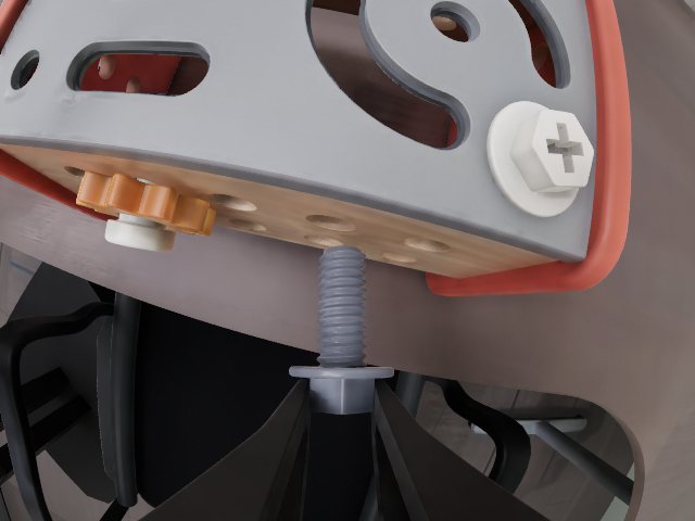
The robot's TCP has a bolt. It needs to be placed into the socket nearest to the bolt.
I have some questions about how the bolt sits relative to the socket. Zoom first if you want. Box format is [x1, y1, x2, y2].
[200, 150, 450, 400]
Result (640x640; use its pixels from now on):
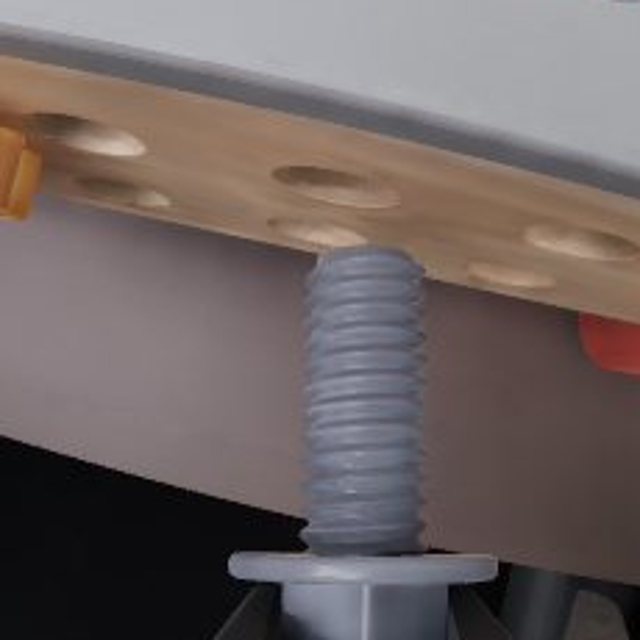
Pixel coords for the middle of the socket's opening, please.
[335, 187]
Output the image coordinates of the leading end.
[369, 260]
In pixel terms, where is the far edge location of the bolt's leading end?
[366, 276]
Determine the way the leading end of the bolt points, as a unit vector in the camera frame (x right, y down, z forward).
[0.01, -0.95, 0.30]
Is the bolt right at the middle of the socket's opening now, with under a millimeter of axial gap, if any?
no
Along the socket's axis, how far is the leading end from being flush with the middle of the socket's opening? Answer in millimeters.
8.5 mm
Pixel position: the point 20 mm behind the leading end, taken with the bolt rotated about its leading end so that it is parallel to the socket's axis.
[340, 408]
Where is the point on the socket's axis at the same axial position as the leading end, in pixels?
[322, 249]
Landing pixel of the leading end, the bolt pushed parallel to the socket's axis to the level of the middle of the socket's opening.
[382, 199]
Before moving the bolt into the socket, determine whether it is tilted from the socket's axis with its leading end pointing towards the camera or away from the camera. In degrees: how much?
away, 10 degrees
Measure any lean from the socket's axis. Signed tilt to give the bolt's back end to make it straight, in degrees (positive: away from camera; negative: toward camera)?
+10°
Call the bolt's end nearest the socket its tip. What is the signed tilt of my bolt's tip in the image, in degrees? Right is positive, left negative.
-10°
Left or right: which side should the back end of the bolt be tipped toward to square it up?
Left
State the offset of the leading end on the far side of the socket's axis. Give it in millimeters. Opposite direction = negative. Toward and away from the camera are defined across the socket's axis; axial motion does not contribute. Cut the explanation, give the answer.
1.2
